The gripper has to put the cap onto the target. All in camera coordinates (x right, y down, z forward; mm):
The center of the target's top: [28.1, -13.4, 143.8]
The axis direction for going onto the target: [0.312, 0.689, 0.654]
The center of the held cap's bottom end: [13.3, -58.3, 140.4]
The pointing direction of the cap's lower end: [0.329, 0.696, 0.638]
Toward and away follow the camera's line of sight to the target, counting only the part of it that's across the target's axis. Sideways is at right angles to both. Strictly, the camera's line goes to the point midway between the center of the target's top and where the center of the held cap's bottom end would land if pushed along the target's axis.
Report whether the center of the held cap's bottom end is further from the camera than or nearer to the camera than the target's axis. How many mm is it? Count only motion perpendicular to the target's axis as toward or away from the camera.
Further, 28.5 mm

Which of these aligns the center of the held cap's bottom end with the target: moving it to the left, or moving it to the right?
Right

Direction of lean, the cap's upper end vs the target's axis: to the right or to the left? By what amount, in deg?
Left, 1°

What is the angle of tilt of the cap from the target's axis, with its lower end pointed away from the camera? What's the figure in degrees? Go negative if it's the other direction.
-1
